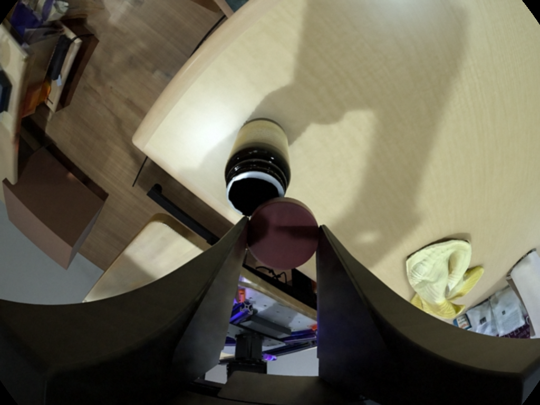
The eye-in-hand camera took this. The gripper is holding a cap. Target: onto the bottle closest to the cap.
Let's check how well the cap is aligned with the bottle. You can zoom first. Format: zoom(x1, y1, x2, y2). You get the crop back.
zoom(180, 130, 350, 300)
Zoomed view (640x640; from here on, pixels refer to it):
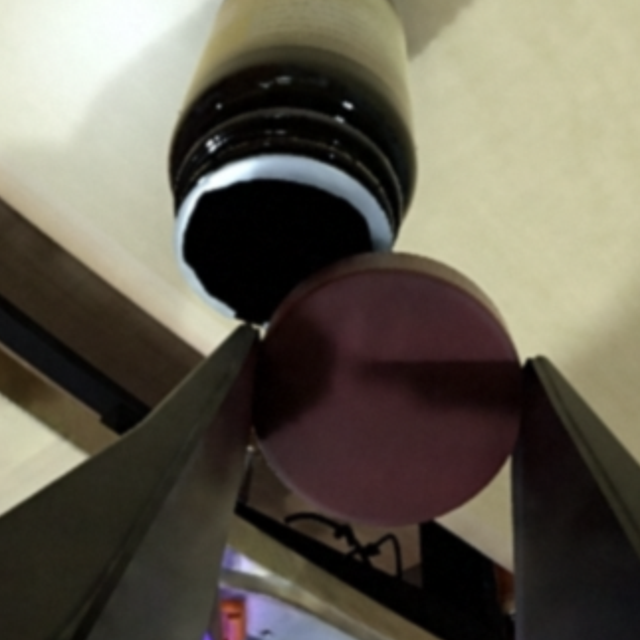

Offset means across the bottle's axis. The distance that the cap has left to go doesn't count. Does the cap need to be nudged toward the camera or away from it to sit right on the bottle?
Toward it

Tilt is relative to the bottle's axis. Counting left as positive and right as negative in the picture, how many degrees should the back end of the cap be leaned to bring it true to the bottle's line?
-3°

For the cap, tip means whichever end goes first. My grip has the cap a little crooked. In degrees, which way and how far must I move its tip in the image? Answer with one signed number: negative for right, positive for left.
3°

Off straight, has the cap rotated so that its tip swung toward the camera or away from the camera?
Away from the camera

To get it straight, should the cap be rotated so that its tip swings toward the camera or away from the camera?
Toward the camera

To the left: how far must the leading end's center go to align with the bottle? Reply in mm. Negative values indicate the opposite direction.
17.6

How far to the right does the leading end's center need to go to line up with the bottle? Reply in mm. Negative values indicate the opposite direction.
-17.6
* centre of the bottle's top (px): (281, 252)
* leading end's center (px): (387, 380)
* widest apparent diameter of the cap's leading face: 260 px
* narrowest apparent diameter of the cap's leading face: 244 px
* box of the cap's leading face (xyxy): [257, 251, 517, 496]

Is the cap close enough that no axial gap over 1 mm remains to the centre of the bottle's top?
no
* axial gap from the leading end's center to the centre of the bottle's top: 17.8 mm
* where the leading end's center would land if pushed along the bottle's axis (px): (385, 304)
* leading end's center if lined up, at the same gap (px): (272, 327)
